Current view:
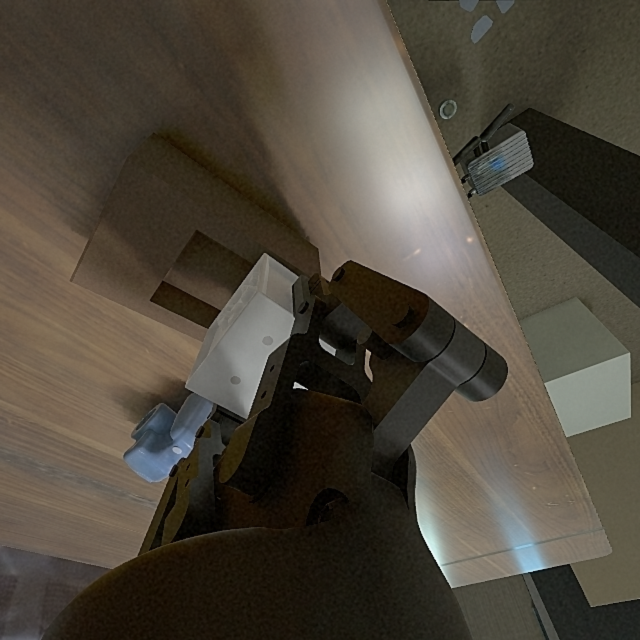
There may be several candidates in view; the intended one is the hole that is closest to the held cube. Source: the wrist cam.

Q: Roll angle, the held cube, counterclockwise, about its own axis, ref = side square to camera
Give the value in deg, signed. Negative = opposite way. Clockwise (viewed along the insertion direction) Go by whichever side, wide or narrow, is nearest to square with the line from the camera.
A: -33
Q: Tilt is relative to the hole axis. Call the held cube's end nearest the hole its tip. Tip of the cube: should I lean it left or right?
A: Left.
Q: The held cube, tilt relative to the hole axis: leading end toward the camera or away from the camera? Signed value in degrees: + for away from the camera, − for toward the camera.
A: 15
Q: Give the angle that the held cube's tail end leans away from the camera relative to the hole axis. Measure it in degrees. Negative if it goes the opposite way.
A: -15
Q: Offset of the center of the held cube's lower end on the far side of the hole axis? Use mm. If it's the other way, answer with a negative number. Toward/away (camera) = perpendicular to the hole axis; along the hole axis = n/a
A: 3
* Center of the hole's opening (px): (218, 293)
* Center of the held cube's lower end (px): (277, 319)
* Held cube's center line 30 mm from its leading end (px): (275, 347)
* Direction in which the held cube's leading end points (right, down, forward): [-0.09, -0.44, 0.89]
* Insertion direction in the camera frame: [-0.06, -0.66, 0.75]
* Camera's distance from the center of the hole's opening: 20.3 cm
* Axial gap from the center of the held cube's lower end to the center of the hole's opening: 12 mm
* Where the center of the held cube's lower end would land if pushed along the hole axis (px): (277, 305)
